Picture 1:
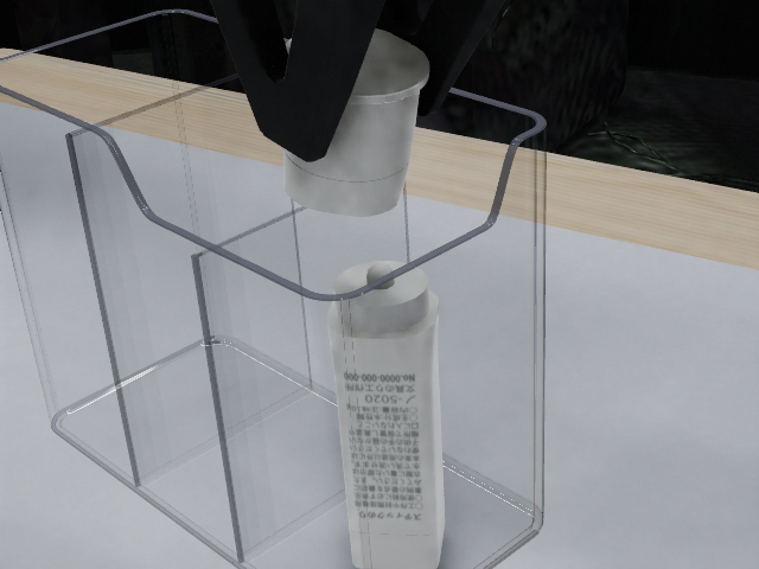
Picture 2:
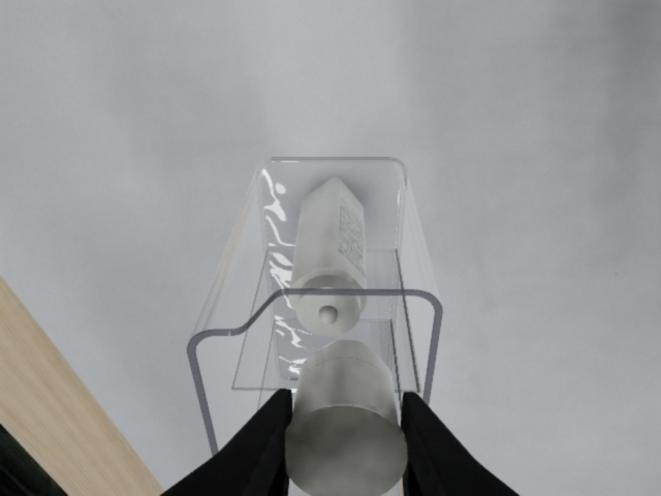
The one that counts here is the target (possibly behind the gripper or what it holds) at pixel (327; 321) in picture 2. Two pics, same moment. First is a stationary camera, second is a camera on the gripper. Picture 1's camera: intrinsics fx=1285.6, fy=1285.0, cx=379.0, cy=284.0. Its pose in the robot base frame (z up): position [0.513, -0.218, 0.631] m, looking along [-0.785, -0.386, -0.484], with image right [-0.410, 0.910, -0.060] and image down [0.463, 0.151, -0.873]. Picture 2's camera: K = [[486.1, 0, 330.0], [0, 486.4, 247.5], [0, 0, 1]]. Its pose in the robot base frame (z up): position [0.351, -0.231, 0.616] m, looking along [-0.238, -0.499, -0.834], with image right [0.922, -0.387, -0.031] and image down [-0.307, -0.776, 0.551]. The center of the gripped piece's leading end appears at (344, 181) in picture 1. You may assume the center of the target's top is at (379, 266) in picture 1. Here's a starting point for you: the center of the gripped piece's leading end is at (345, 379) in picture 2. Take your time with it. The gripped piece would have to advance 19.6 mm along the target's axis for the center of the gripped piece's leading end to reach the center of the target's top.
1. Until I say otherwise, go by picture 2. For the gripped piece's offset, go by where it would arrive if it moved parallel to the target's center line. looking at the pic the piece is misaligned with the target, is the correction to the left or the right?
to the left

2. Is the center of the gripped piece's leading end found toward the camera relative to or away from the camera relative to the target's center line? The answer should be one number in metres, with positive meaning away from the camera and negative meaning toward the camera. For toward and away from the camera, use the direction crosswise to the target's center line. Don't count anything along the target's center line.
0.0022

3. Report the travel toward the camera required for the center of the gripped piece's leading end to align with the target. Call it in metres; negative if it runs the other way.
0.0022

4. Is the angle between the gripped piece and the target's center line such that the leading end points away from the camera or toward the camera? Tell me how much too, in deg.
12° away

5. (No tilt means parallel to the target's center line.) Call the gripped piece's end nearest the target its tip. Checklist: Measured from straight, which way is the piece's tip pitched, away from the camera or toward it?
The tip is pitched 12° away from the camera.
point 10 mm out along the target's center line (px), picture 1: (376, 221)
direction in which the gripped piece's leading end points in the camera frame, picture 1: [-0.09, 0.79, 0.61]
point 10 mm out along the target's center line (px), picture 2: (326, 346)
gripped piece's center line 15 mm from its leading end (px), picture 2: (344, 419)
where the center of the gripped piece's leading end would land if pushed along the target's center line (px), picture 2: (345, 327)
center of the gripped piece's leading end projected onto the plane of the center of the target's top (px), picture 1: (352, 272)

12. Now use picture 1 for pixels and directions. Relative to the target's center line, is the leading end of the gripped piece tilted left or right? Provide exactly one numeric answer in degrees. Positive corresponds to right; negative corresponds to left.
-8
